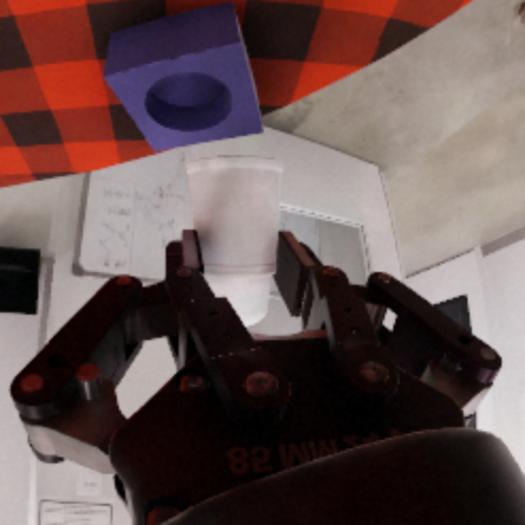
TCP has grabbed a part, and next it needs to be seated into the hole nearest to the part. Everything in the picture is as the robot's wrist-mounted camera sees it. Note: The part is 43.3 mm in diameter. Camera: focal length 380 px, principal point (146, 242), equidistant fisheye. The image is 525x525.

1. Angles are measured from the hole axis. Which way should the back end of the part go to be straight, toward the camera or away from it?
Toward the camera, by 24.7°.
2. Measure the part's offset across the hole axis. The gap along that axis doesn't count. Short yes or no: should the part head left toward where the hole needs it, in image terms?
Yes
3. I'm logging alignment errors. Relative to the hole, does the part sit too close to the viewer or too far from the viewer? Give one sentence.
It sits too close to the viewer.
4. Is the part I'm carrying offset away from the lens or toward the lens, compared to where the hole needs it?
It's offset toward the lens.
